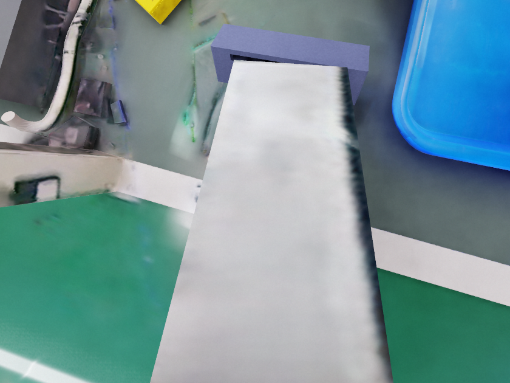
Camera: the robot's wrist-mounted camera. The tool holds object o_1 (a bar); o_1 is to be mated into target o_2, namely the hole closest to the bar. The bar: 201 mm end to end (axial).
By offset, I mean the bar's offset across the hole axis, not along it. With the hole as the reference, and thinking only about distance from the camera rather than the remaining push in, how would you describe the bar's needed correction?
Further from the camera

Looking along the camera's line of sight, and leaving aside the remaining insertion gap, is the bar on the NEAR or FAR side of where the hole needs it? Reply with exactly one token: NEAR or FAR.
NEAR

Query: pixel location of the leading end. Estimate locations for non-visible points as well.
(290, 66)

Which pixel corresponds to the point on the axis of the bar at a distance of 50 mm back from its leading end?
(287, 118)

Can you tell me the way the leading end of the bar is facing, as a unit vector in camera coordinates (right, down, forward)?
[0.07, -0.84, 0.54]

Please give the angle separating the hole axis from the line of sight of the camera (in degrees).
37°

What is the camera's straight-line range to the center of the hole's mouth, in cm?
22.3 cm

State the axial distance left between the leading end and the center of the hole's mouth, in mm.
26.4 mm

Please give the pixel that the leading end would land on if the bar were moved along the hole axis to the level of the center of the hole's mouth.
(296, 45)

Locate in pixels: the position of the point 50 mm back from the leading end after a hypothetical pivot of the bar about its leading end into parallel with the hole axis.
(274, 118)
